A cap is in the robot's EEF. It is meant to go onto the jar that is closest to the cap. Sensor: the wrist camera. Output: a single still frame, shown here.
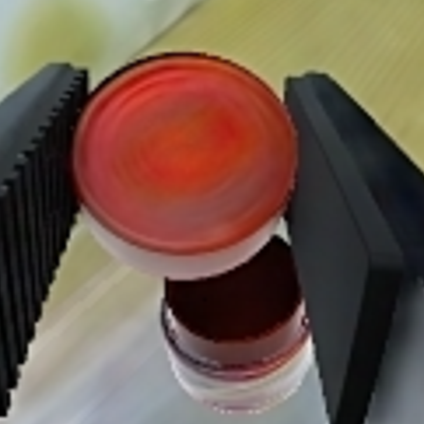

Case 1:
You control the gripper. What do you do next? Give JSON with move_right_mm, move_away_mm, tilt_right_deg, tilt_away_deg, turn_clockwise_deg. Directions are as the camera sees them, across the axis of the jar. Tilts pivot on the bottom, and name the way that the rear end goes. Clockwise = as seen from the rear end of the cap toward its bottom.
{"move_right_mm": 6.3, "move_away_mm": -0.2, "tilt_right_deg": -5, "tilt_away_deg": 18, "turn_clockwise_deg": 0}
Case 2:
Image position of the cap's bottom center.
(182, 178)
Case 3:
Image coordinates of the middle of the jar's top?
(234, 280)
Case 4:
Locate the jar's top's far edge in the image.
(225, 224)
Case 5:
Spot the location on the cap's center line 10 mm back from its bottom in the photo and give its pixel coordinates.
(182, 149)
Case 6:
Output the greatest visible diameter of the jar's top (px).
142 px
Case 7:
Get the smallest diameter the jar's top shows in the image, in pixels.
119 px
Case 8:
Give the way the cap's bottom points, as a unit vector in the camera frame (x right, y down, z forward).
[0.02, 0.22, 0.97]
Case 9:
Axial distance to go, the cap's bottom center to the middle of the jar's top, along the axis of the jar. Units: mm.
31.1 mm
